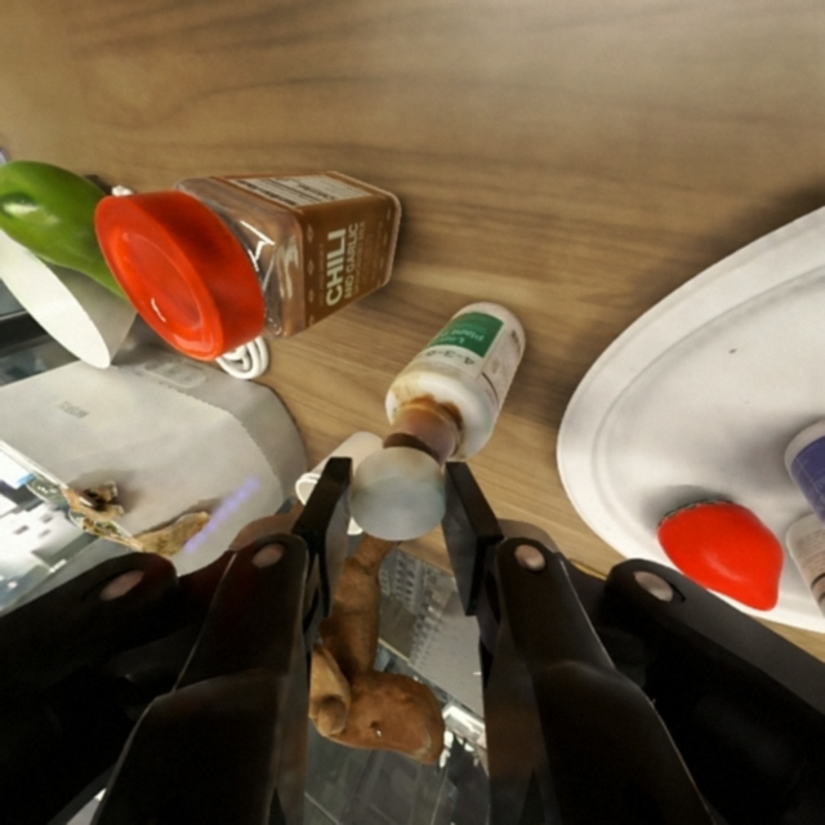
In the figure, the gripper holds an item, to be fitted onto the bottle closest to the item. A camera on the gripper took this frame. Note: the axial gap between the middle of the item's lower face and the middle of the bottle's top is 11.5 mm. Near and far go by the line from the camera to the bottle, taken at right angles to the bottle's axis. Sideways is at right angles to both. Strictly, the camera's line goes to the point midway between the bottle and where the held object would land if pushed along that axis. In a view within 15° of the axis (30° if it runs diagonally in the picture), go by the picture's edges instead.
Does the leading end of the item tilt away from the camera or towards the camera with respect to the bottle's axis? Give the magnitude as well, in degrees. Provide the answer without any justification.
18 degrees away
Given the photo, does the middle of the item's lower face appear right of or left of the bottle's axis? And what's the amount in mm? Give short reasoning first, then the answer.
Leading end at (398, 480), bottle at (410, 456)
Gap along the axis ≈ 11.5 mm
Pushed straight on, it lands at (414, 455)
Its miss has a component of 3.0 px right
Scale that way ≈ 3.02 px/mm
Offset = 3.0 / 3.02 = 1.0 mm
Final answer: 1.0 mm right
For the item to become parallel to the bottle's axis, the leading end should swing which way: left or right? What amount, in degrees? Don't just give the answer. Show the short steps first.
Leading end at (398, 480)
10 mm back along its center line: (398, 507)
If it were straight, that would be at (382, 507)
The difference has a component of 14.0 px right
At about 3.62 px/mm, that's 14.0 / 3.62 = 3.9 mm
Its back end leans asin(3.9 / 10) = 23° that way, so its leading end points left
Final answer: 23 degrees right
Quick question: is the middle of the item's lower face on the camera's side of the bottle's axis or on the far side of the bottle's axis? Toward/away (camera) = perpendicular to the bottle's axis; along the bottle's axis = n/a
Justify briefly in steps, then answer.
Leading end at (398, 480), bottle at (410, 456)
Gap along the axis ≈ 11.5 mm
Pushed straight on, it lands at (414, 455)
Its miss has a component of 3.4 px towards the camera
Scale that way ≈ 1.83 px/mm
Offset = 3.4 / 1.83 = 1.9 mm
Final answer: Camera's side
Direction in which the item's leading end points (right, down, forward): [-0.04, -0.54, 0.84]
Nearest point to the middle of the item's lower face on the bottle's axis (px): (394, 481)
